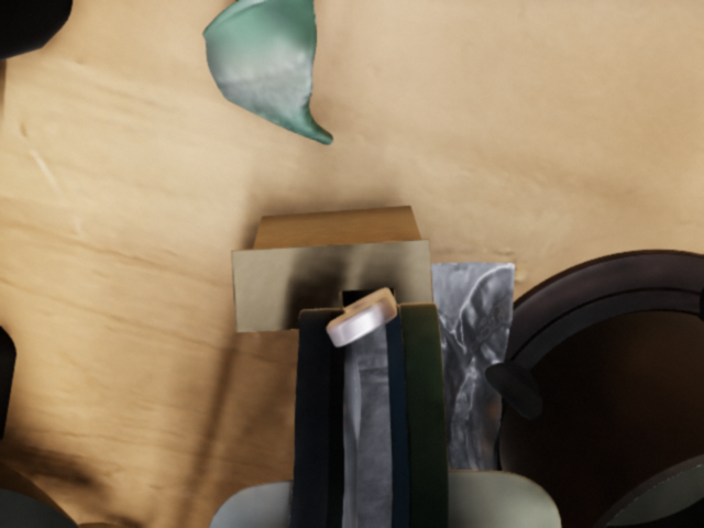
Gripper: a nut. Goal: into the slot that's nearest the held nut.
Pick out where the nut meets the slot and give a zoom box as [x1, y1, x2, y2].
[300, 240, 420, 360]
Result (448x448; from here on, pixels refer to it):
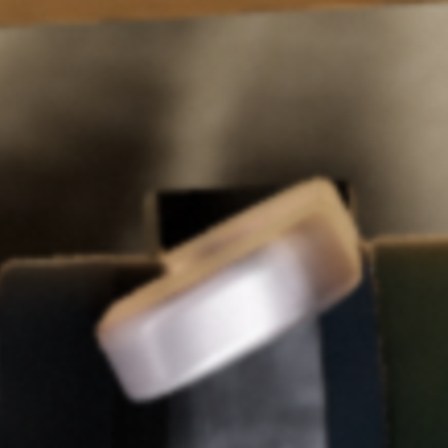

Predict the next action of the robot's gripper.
Turn the nut 25° clockwise, as seen from its rear end. Then push it straight in.
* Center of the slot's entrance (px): [249, 227]
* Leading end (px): [246, 251]
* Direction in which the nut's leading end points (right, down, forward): [0.05, -0.04, 1.00]
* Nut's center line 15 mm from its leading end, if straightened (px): [240, 281]
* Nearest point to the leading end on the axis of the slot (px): [243, 259]
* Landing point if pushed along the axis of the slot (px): [252, 220]
